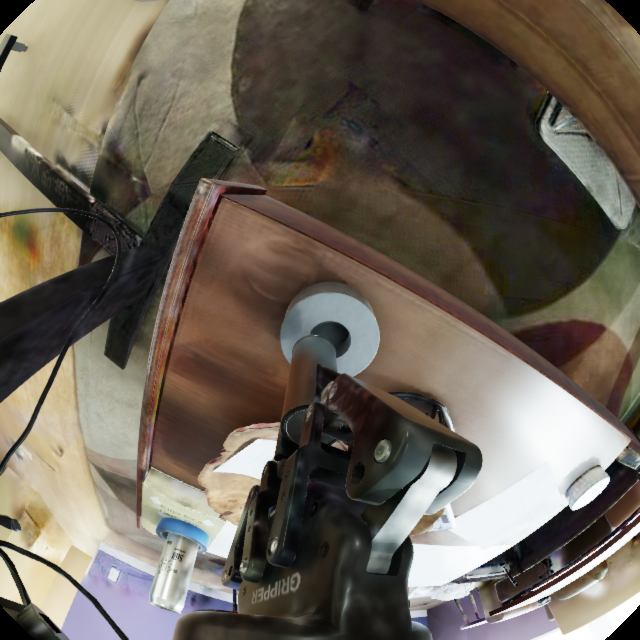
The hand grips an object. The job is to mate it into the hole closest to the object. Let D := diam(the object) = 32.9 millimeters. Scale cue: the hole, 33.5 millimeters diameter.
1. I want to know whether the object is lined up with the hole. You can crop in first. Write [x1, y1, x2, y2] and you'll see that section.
[250, 280, 380, 410]
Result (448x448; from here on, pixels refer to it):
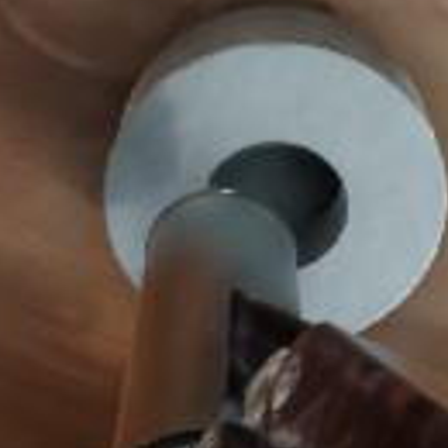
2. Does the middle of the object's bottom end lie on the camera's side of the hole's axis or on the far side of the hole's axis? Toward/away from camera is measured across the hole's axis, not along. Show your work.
Leading end at (221, 256), hole at (274, 209)
Gap along the axis ≈ 16.6 mm
Pushed straight in, it lands at (224, 219)
Its miss has a component of 12.9 px away from the camera
Scale that way ≈ 3.88 px/mm
Offset = 12.9 / 3.88 = 3.3 mm
=> Far side
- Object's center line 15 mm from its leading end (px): (219, 291)
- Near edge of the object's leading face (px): (223, 186)
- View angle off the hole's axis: 27 degrees
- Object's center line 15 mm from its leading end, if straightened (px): (217, 293)
